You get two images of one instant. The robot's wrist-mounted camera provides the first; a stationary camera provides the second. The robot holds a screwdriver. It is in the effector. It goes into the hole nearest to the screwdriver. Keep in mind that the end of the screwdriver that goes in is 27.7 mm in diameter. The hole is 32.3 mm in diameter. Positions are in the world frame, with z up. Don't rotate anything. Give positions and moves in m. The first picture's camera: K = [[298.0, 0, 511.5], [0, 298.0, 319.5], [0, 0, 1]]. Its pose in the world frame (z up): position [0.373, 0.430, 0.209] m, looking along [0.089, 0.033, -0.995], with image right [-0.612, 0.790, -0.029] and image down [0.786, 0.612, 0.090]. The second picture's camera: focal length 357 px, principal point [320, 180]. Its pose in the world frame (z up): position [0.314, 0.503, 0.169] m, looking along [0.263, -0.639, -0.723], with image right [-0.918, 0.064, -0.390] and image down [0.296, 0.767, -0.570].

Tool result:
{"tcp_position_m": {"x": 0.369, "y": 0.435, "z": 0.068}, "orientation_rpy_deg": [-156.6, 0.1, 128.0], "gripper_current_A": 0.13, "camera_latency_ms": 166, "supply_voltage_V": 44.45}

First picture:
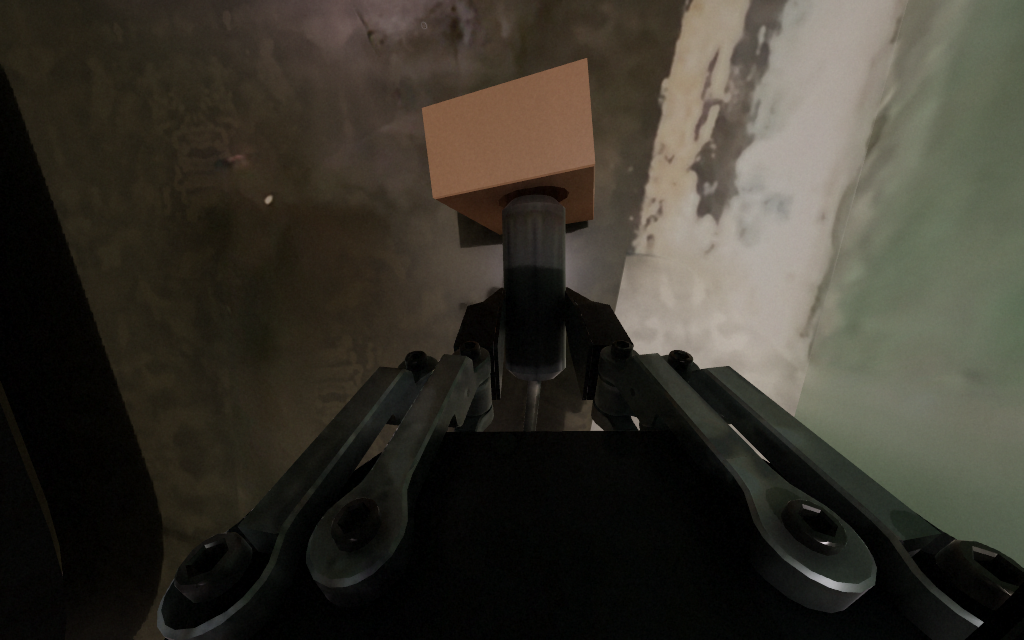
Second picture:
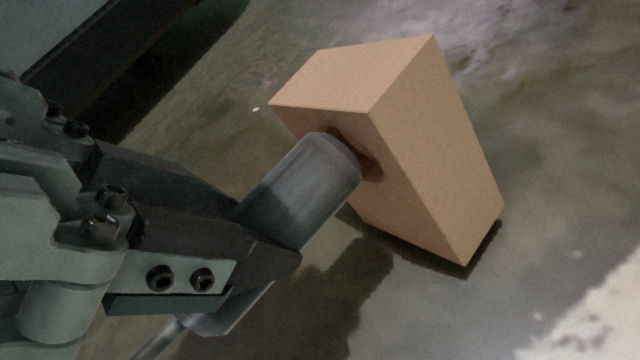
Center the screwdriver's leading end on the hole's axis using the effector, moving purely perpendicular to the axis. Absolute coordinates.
{"x": 0.369, "y": 0.435, "z": 0.063}
